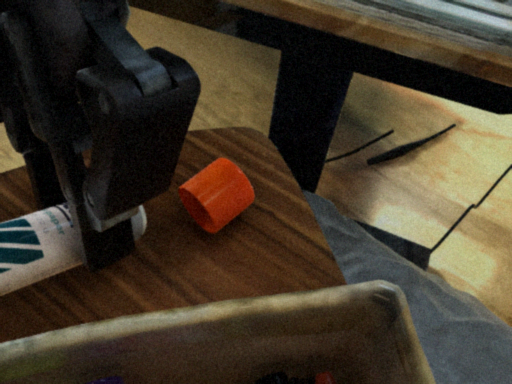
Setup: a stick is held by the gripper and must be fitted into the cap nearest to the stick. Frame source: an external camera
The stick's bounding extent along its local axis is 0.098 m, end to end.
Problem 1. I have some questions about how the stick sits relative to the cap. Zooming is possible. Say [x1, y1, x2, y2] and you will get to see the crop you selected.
[0, 50, 310, 360]
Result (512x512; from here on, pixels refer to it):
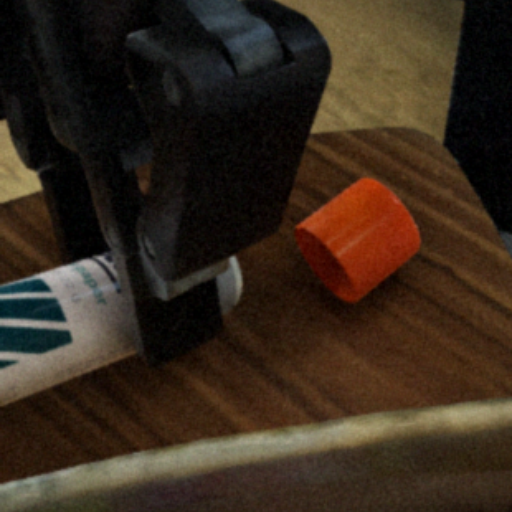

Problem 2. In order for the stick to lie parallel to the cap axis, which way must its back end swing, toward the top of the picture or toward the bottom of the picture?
Down

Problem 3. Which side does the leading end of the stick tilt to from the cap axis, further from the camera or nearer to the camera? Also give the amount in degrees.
19 deg further

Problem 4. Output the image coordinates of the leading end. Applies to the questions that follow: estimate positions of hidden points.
(221, 267)

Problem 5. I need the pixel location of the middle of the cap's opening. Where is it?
(325, 265)

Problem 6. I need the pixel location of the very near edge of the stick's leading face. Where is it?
(238, 257)

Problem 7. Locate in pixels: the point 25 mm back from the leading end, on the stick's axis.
(139, 296)

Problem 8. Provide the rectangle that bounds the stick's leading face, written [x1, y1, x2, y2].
[198, 228, 244, 306]

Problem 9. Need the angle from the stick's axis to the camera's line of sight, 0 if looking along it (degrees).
62

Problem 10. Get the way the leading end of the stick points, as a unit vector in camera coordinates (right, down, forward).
[0.72, -0.28, 0.64]

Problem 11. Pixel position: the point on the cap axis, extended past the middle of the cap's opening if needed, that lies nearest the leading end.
(261, 315)

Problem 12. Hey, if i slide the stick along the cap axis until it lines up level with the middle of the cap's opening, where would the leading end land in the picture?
(285, 220)
